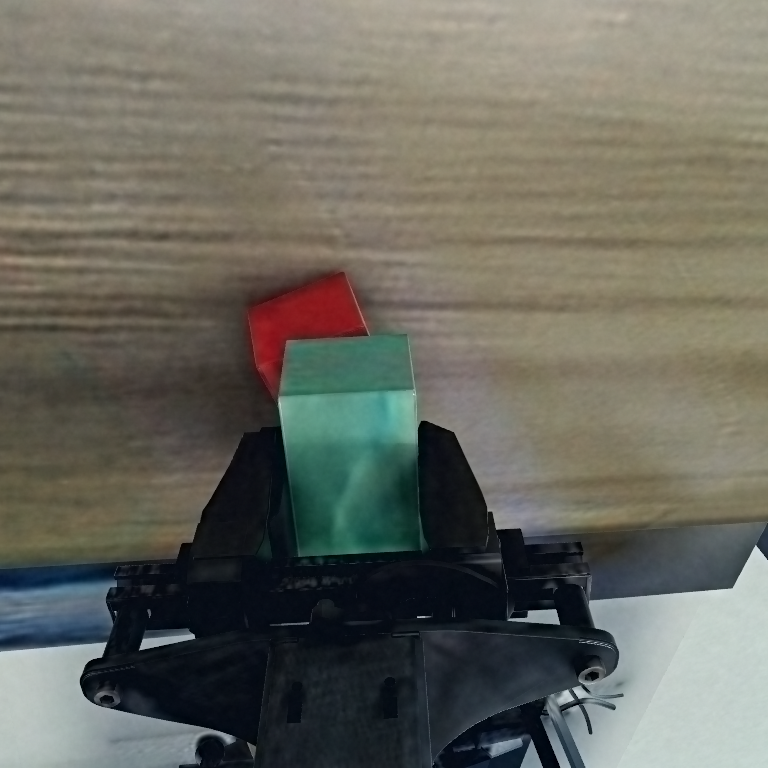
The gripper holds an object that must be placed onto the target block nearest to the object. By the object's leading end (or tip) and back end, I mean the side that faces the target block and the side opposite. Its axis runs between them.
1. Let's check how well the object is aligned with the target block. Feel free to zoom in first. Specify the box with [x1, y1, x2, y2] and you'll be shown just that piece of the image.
[130, 230, 550, 650]
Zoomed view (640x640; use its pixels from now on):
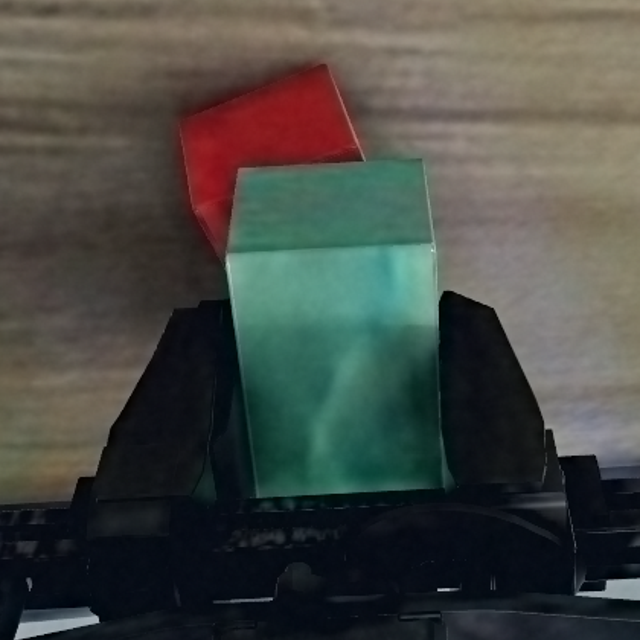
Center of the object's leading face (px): (343, 317)
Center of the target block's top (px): (335, 303)
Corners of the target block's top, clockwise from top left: (190, 210), (357, 142), (459, 382), (316, 440)
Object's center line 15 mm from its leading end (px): (343, 366)
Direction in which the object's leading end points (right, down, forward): [-0.03, -0.48, 0.88]
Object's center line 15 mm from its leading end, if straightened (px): (359, 374)
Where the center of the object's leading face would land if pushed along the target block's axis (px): (335, 290)
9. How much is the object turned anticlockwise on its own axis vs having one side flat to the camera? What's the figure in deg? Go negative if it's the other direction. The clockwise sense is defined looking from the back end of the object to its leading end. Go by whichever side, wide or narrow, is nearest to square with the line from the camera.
4
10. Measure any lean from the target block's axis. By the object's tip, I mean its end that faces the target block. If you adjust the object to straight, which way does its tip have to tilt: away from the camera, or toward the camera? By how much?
Toward the camera, 9 degrees
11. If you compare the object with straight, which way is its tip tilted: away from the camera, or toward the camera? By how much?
Away from the camera, 9 degrees
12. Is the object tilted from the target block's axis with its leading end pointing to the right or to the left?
Right
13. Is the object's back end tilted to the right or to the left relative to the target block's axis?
Left
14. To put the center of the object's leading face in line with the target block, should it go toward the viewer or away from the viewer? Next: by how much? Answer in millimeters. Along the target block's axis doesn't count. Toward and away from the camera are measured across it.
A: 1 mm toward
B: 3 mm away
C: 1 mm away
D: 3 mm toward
B
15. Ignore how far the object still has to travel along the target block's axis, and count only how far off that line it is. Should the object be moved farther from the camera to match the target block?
Yes
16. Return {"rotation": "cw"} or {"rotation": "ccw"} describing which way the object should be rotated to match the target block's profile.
{"rotation": "ccw"}
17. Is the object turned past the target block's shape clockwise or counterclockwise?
clockwise
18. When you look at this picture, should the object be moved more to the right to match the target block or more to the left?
left
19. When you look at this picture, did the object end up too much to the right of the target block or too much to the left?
right
